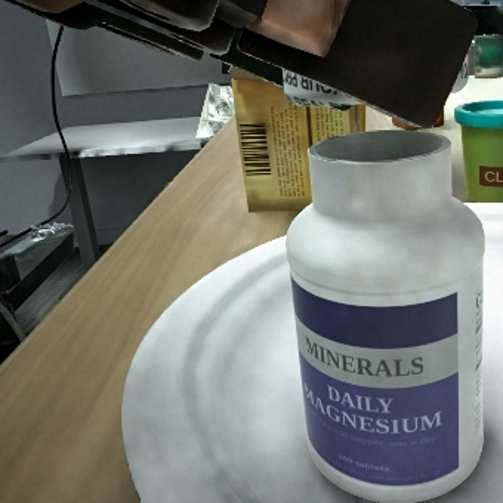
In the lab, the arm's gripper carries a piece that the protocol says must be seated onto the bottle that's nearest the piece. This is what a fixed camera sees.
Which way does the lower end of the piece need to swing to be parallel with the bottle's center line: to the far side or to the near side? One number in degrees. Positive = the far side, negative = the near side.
5

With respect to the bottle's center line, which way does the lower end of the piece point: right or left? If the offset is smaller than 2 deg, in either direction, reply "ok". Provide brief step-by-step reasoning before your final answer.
Lower end at x=375, y=97
10 mm back along its center line: x=372, y=51
If it were straight, that would be at x=373, y=51
The difference has a component of 0.9 px left
At about 4.66 px/mm, that's 0.9 / 4.66 = 0.2 mm
Its rear end leans asin(0.2 / 10) = 1° that way, so its lower end points right
Final answer: ok
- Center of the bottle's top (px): x=378, y=144
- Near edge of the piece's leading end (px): x=375, y=103
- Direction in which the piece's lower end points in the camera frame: [0.09, 0.98, 0.20]
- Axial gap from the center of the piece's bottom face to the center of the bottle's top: 10.6 mm
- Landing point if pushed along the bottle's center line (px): x=378, y=144
